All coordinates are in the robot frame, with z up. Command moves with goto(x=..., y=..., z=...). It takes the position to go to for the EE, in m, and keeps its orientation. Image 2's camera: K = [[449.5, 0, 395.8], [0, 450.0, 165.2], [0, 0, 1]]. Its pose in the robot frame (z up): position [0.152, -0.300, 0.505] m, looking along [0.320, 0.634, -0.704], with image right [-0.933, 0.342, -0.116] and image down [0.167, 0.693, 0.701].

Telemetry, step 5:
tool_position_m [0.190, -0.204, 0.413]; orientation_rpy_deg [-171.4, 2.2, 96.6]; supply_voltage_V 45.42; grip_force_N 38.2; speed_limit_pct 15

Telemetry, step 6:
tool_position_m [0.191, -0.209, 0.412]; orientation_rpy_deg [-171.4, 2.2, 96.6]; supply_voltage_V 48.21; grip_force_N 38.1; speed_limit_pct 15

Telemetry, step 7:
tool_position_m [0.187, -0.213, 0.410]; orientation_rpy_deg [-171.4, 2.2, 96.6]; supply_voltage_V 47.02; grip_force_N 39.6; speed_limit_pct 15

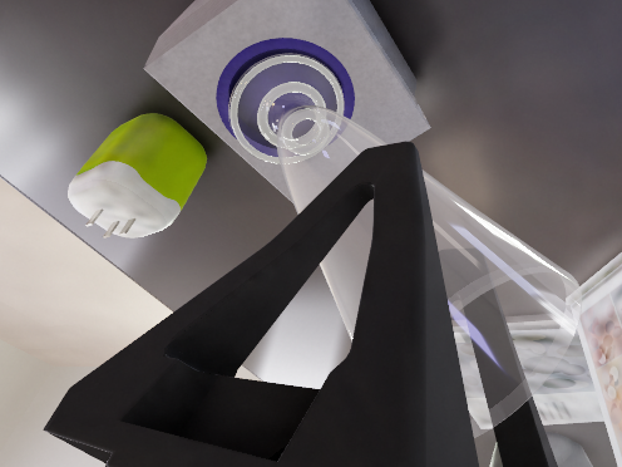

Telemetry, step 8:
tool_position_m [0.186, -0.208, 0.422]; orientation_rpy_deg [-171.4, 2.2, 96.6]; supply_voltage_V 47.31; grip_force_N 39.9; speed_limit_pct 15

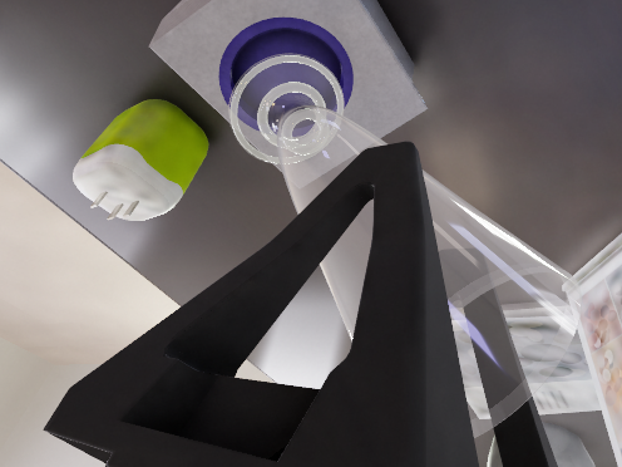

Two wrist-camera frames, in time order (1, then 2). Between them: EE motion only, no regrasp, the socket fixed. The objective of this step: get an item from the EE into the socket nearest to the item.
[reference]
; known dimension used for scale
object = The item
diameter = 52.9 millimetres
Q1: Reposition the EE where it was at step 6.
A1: goto(x=0.191, y=-0.209, z=0.412)
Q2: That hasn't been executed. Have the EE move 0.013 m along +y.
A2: goto(x=0.186, y=-0.195, z=0.422)
